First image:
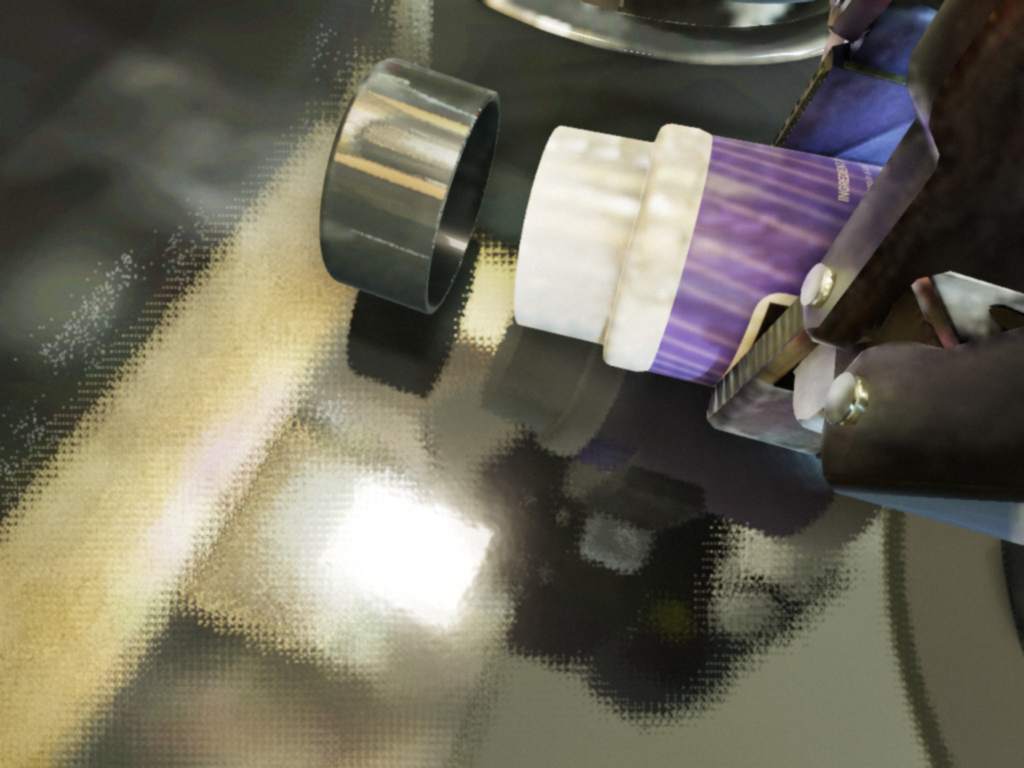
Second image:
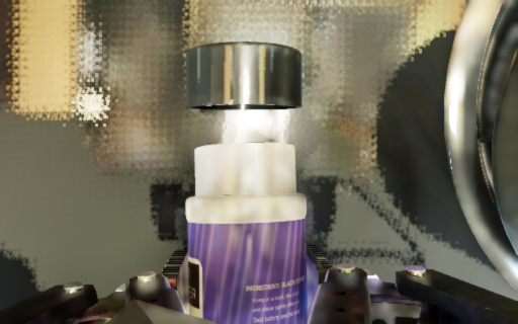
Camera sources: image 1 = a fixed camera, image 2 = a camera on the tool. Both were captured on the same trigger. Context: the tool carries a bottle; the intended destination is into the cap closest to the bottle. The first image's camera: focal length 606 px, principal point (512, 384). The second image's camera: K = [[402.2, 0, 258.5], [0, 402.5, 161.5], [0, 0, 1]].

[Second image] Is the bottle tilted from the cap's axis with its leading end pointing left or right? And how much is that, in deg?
Left, 1°

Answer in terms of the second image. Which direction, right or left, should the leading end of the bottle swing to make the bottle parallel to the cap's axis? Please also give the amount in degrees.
Right, 1°

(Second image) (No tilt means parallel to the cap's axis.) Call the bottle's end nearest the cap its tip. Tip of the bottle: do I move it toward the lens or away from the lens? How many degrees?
Toward the lens, 9°

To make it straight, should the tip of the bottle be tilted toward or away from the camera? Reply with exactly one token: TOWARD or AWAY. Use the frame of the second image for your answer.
TOWARD

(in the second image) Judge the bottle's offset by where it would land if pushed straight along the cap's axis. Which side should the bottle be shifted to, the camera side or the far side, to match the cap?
The far side, 2 mm.

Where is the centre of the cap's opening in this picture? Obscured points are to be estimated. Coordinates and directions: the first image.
(464, 209)

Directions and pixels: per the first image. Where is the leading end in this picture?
(539, 229)

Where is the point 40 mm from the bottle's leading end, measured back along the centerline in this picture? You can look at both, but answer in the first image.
(745, 274)

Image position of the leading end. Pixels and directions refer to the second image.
(244, 148)

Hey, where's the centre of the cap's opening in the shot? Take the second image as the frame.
(244, 107)

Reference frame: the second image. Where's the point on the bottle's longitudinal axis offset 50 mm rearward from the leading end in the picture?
(247, 280)

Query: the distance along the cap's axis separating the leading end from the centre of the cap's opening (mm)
16 mm

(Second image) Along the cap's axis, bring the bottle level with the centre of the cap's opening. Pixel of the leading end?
(244, 107)

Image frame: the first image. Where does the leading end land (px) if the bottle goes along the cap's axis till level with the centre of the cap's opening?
(464, 202)

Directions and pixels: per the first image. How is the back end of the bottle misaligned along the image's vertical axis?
Tilted up

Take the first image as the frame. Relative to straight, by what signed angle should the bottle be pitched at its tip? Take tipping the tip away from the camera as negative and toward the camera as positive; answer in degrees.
+7°

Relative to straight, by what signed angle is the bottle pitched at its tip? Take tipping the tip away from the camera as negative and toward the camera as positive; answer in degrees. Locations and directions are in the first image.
-7°

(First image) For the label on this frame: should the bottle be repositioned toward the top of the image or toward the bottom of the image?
Bottom

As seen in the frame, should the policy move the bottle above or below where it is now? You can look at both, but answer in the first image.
Below
